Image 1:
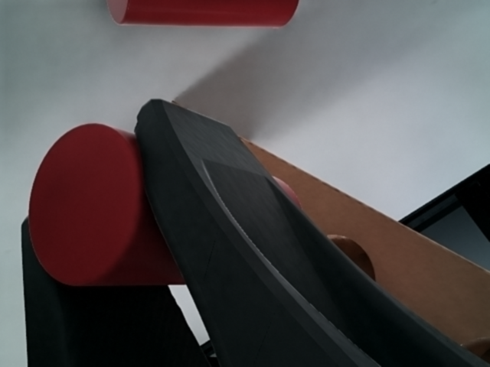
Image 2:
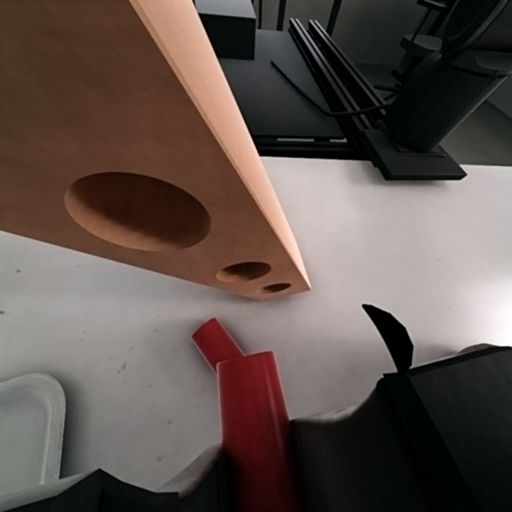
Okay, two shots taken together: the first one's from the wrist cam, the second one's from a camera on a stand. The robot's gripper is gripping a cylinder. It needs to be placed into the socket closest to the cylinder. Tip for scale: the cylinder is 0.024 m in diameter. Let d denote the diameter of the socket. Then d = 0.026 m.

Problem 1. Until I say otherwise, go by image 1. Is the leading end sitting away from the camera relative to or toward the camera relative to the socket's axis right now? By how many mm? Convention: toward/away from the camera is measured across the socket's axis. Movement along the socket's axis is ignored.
away, 2 mm
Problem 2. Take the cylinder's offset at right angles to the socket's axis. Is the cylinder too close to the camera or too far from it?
Too far
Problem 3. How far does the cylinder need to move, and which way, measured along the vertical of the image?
8 mm toward the bottom
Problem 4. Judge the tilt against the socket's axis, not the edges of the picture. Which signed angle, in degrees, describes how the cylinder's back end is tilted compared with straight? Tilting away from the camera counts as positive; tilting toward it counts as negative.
-4.1°
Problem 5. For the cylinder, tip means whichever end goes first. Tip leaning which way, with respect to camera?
Away from the camera.
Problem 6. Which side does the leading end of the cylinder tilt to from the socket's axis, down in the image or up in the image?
up
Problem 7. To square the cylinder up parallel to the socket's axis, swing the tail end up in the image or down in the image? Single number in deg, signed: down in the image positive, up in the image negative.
-5.4
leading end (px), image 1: (256, 228)
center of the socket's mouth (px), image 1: (328, 283)
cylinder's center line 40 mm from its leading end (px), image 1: (123, 209)
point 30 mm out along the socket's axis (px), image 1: (265, 269)
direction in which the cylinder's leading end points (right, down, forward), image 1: [0.55, 0.15, 0.82]
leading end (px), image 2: (245, 356)
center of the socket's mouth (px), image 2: (244, 273)
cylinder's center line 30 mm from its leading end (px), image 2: (261, 462)
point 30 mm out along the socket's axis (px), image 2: (255, 344)
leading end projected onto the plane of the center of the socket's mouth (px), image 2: (235, 279)
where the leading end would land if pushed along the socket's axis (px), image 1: (329, 251)
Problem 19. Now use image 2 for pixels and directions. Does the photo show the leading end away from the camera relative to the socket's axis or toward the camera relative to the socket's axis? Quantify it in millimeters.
away, 7 mm
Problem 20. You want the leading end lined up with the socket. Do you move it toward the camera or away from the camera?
toward
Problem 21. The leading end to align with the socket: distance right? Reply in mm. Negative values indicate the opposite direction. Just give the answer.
4
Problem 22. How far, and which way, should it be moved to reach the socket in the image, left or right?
4 mm right
